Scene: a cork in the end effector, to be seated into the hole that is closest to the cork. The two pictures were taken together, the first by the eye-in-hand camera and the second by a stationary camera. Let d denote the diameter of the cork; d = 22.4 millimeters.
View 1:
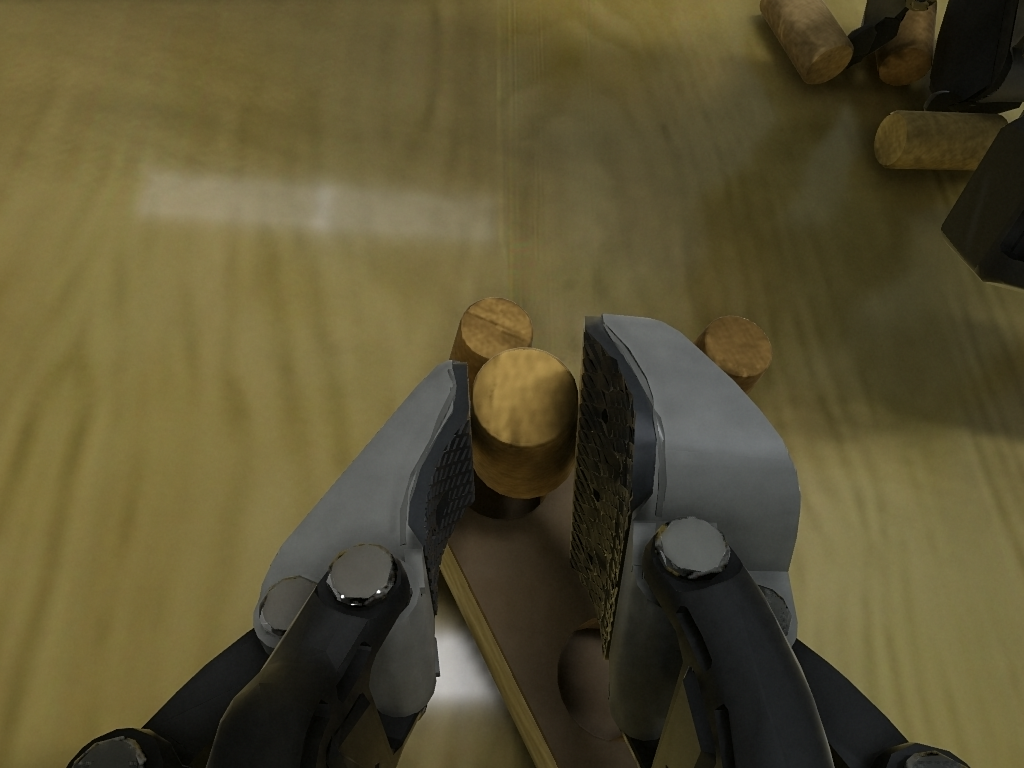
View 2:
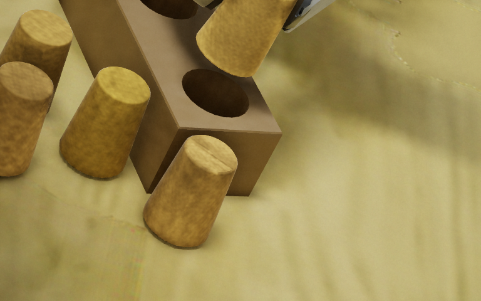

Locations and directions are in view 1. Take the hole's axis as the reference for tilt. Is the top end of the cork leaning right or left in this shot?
Left.

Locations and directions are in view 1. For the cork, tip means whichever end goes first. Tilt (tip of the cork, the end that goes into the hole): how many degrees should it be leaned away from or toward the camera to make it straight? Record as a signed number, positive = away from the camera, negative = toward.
-8°

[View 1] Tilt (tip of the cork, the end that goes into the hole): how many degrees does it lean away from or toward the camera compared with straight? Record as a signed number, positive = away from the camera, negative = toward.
8°

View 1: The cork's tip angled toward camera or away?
away

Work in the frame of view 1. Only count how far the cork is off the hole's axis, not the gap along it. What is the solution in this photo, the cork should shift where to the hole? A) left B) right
A
